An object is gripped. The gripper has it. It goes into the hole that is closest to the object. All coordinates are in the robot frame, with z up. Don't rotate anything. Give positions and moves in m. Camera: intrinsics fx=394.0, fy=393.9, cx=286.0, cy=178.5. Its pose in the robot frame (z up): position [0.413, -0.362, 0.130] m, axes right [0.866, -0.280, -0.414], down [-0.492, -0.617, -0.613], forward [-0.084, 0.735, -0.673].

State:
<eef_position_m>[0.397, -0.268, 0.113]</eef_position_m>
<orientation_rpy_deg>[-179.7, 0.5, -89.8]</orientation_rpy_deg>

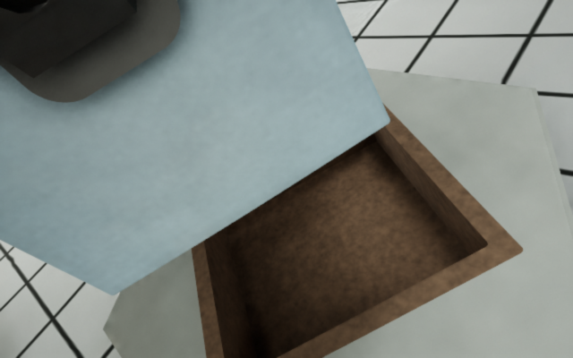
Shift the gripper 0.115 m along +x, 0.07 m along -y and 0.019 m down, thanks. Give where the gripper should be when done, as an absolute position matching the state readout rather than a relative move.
[0.512, -0.338, 0.094]
